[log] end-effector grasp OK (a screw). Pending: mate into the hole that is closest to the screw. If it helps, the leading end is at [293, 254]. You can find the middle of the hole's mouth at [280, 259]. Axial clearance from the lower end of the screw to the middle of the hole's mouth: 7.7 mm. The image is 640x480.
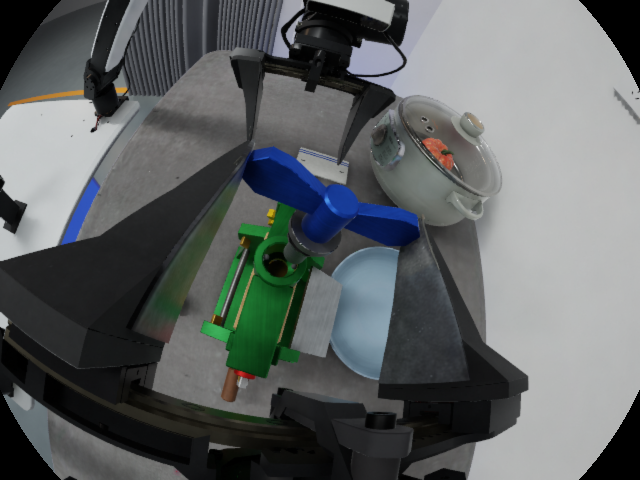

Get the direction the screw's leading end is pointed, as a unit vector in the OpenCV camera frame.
[-0.43, 0.43, 0.79]
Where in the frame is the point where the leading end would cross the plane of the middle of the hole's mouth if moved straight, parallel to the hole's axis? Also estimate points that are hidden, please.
[291, 259]
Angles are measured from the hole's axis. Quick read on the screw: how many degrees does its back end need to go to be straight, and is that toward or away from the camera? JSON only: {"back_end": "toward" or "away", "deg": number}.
{"back_end": "toward", "deg": 8}
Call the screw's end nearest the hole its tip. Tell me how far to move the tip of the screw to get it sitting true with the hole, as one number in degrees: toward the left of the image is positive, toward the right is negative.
-8°
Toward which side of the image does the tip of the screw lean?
Left
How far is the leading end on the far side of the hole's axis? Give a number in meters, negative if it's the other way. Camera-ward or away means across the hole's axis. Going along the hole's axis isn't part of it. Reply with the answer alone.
+0.003
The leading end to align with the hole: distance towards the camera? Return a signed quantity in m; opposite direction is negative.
+0.003
